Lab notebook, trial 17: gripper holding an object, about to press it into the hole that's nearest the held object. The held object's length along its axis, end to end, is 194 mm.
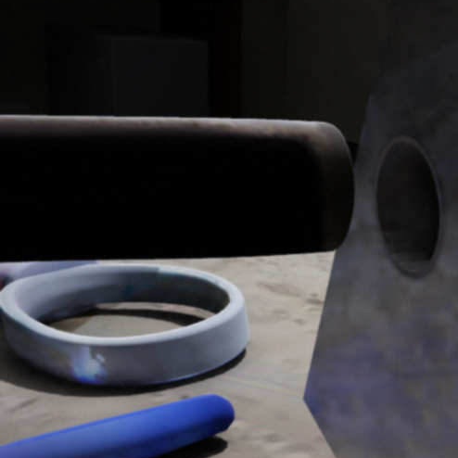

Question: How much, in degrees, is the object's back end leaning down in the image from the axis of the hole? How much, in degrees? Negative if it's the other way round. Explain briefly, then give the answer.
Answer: Leading end at (332,188)
30 mm back along its center line: (103,188)
If it were straight, that would be at (103,185)
The difference has a component of 3.1 px down in the image
At about 8.36 px/mm, that's 3.1 / 8.36 = 0.4 mm
Its back end leans asin(0.4 / 30) = 1° that way, so its leading end points up in the image
Answer: +1

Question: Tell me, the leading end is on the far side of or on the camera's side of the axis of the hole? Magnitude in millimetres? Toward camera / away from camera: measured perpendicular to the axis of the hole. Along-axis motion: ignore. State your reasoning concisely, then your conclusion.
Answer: Leading end at (332,188), hole at (406,208)
Gap along the axis ≈ 10.0 mm
Pushed straight in, it lands at (395,188)
Its miss has a component of 10.3 px away from the camera
Scale that way ≈ 3.21 px/mm
Offset = 10.3 / 3.21 = 3.2 mm
Answer: 3.2 mm to the far side

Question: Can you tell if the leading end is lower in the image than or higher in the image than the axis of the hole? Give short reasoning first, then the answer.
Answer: Leading end at (332,188), hole at (406,208)
Gap along the axis ≈ 10.0 mm
Pushed straight in, it lands at (395,188)
Its miss has a component of 19.6 px up in the image
Scale that way ≈ 6.94 px/mm
Offset = 19.6 / 6.94 = 2.8 mm
Answer: Higher

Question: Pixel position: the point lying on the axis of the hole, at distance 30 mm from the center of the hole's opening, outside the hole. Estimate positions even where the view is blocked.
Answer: (196,208)

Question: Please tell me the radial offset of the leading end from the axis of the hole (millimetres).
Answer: 4.3
